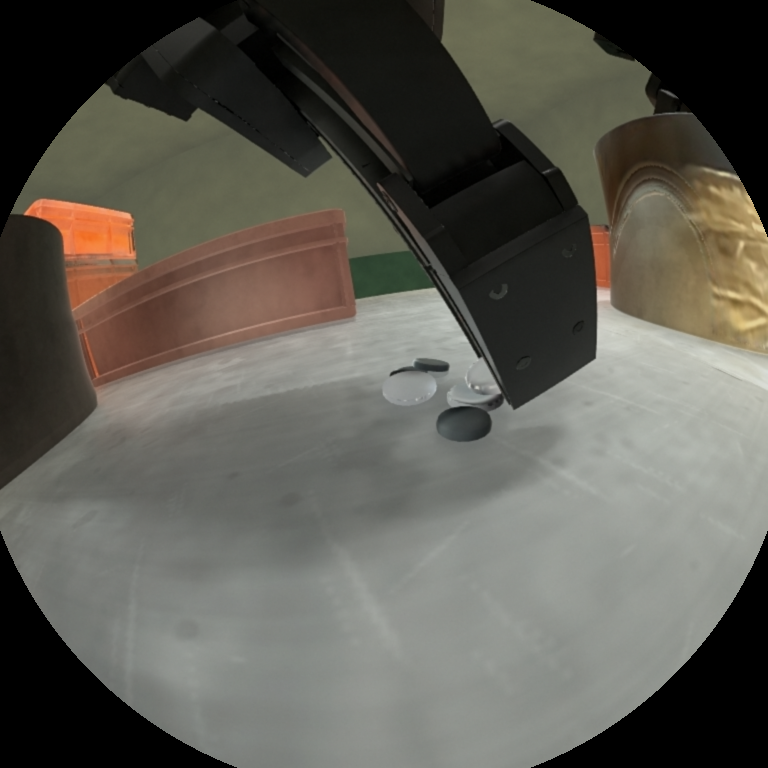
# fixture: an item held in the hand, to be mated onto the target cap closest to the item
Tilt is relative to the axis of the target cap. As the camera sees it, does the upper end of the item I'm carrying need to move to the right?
Yes

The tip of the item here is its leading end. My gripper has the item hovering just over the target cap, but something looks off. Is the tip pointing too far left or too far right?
Too far right.

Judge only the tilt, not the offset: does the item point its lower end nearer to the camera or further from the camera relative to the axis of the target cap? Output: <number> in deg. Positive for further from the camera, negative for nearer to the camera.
10.1

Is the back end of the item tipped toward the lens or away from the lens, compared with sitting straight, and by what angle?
Toward the lens, 10.1°

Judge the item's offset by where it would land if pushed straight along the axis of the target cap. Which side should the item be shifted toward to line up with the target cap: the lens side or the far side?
the far side

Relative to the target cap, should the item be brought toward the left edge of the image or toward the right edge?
It should be brought toward the left edge.

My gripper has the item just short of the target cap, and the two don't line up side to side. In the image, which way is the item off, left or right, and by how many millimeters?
Right, 7.2 mm
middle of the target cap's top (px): [475, 391]
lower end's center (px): [498, 373]
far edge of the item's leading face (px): [495, 358]
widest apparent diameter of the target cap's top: 58 px
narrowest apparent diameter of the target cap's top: 25 px
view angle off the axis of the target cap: 65.0 degrees
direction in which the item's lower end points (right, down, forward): [0.47, 0.79, 0.39]
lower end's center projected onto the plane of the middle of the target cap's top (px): [498, 403]
